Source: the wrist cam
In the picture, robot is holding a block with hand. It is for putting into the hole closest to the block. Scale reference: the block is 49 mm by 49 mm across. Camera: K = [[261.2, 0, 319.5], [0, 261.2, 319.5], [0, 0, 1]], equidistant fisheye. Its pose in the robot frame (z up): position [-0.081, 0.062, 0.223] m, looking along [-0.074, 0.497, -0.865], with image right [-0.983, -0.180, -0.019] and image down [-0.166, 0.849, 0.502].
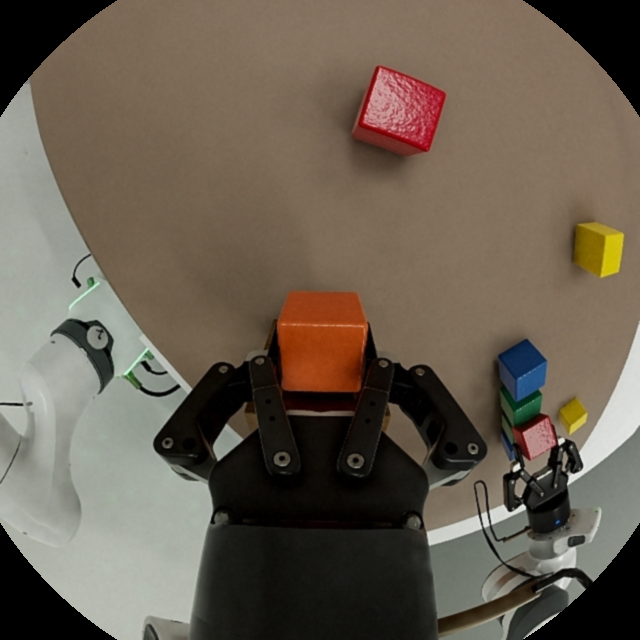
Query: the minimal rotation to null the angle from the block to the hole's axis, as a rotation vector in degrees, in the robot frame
[-3, -1, 0]

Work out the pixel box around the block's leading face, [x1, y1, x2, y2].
[282, 349, 360, 393]

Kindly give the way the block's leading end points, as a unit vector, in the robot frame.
[-0.17, 0.98, 0.06]

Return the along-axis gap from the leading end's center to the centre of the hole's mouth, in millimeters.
5.9 mm

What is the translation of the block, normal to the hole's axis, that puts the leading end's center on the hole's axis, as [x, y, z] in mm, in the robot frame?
[2.6, 0.4, -2.2]

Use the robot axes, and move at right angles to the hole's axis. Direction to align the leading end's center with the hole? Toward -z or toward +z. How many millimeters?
-z, 2.2 mm

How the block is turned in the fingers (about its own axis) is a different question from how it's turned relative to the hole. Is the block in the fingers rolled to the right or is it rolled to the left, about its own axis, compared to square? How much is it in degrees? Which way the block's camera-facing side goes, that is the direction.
0°

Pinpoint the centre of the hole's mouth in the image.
[318, 373]

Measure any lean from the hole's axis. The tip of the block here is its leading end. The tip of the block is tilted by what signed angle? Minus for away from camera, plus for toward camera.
+4°

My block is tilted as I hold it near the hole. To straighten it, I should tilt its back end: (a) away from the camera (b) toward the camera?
b

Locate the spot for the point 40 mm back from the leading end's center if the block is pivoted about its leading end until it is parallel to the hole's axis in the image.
[322, 319]

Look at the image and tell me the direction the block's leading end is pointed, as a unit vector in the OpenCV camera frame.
[-0.01, 0.89, 0.45]

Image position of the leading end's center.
[321, 369]

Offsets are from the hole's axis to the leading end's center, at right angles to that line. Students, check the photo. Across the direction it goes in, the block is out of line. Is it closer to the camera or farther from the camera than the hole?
Closer

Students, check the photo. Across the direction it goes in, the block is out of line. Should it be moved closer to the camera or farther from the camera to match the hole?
Farther

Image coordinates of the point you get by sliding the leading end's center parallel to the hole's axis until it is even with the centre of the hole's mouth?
[321, 375]
